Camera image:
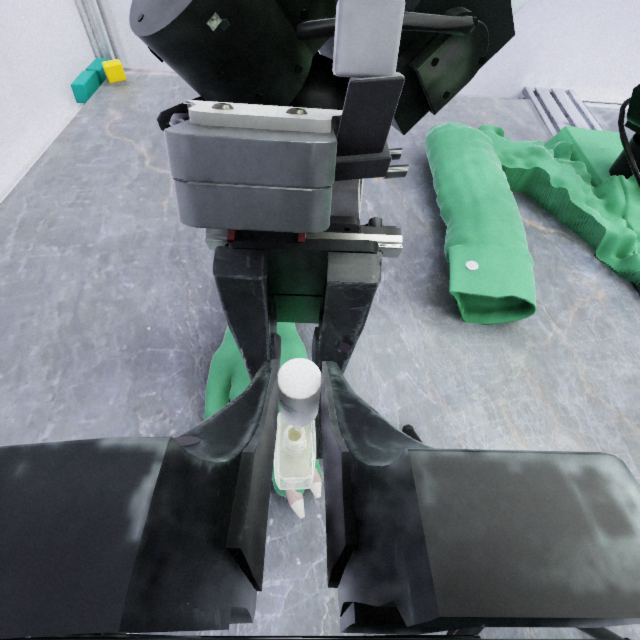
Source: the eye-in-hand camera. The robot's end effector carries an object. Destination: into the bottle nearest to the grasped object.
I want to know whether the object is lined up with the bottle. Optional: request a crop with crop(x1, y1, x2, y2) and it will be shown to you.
crop(250, 360, 350, 460)
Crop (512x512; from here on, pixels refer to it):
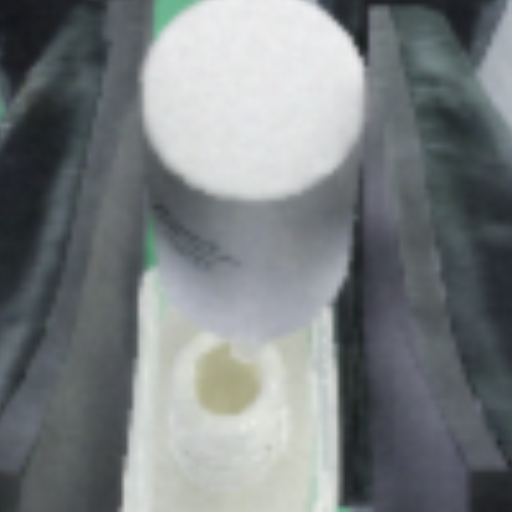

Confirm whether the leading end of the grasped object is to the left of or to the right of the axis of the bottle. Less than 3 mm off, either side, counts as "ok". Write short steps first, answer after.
Bottom at (252, 347), bottle at (227, 378)
Gap along the axis ≈ 7.9 mm
Pushed straight in, it lands at (252, 377)
Its miss has a component of 24.8 px to the right
Scale that way ≈ 10.6 px/mm
Offset = 24.8 / 10.6 = 2.3 mm
=> ok

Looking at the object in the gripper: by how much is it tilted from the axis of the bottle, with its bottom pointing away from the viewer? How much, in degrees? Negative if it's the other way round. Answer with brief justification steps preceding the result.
If it were straight, the object would be seen about 21° from end-on
It's seen about 17° from end-on
Its top leans 21 - 17 = 4° toward the viewer, so its bottom points away from the viewer
=> 4

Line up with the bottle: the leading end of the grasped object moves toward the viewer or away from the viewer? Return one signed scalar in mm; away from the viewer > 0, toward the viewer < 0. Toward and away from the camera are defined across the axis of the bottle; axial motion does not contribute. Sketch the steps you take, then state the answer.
Bottom at (252, 347), bottle at (227, 378)
Gap along the axis ≈ 7.9 mm
Pushed straight in, it lands at (252, 377)
Its miss has a component of 0.4 px away from the viewer
Scale that way ≈ 10.37 px/mm
Offset = 0.4 / 10.37 = 0.0 mm
=> 0.0

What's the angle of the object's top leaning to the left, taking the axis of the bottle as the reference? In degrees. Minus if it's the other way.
0

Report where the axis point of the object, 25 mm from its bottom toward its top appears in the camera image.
(252, 255)

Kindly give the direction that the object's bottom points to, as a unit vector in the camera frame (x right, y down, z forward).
[-0.05, 0.53, 0.85]

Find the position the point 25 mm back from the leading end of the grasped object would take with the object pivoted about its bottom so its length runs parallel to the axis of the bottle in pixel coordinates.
(254, 234)

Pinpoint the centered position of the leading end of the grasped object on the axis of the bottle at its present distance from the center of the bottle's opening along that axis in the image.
(227, 348)

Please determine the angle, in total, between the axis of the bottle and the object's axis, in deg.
4

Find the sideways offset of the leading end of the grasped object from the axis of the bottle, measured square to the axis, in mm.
2.3
